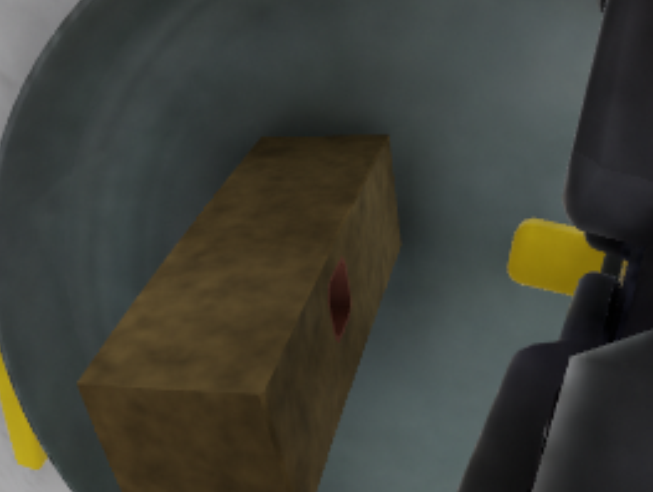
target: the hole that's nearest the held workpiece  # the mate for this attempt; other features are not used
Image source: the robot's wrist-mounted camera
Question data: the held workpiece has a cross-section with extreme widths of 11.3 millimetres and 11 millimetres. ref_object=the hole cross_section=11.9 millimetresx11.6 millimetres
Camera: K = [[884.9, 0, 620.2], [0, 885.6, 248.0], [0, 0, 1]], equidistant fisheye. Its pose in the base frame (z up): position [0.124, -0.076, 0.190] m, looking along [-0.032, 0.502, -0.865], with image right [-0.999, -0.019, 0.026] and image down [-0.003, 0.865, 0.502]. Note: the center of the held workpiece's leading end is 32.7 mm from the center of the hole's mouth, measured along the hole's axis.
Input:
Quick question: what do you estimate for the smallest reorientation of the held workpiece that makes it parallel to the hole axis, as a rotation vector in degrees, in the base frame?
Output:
[0, -6, 11]
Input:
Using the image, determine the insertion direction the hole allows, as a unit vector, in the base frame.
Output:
[1.00, 0.00, 0.00]
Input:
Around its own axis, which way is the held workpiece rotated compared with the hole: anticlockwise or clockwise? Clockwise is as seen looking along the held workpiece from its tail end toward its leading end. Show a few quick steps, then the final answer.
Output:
Across its leading end, its midline runs from [506, 274] to [518, 219]
Matched to the hole, that would run from [508, 271] to [517, 222]
So it's rolled about 19° clockwise
=> clockwise
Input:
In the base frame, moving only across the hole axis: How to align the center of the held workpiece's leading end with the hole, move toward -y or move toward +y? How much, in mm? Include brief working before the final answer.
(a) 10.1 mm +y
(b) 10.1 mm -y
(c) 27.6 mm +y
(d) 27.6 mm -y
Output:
Move toward the bottom of the picture ≈ 9.6 mm, along [0.00, 0.85, 0.53]
Move away from the viewer ≈ 3.7 mm, along [0.00, 0.53, -0.85]
y: 9.6 × 0.85 + 3.7 × 0.53 = 10.1 mm
=> a
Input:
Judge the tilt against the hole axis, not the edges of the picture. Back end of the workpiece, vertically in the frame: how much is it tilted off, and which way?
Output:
13°, down
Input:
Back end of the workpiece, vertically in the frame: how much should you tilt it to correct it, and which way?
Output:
13°, up
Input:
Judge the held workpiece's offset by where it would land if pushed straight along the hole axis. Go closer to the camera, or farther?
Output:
Farther.
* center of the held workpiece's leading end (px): [512, 247]
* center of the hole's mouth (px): [340, 299]
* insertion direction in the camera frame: [-1.00, 0.00, -0.03]
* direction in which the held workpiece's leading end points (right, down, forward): [-0.97, -0.22, -0.04]
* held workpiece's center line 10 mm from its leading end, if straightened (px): [569, 247]
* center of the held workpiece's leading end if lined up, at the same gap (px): [514, 300]
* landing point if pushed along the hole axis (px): [334, 246]
